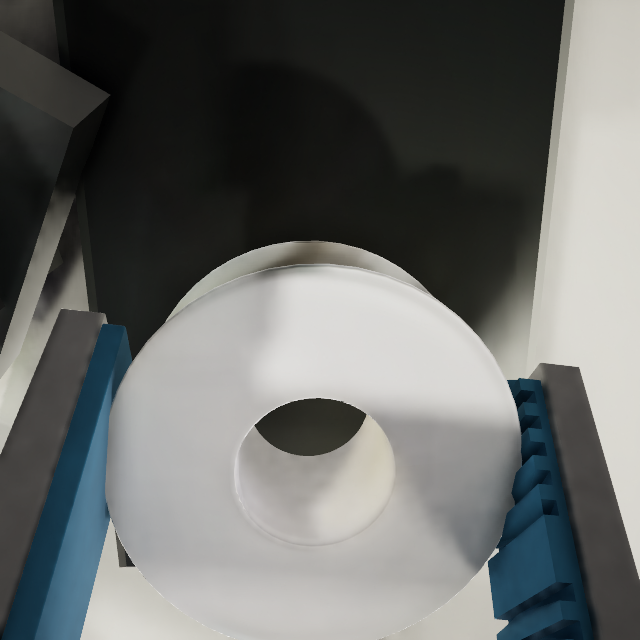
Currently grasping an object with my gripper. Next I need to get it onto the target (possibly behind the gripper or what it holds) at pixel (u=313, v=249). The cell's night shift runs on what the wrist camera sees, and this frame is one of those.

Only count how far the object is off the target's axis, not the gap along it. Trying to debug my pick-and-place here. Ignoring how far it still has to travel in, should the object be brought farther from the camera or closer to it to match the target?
Closer

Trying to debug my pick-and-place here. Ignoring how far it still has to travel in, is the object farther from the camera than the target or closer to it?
Farther

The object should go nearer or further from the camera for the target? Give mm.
Nearer, 20.6 mm.

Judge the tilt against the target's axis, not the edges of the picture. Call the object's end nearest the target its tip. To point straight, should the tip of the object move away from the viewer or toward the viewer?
toward

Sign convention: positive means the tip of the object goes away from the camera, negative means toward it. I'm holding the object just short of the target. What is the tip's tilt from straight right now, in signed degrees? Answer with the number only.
8

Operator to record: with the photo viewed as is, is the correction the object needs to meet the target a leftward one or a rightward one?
Rightward

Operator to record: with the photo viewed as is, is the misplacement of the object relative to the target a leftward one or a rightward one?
Leftward

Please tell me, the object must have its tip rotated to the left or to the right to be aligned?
To the right.
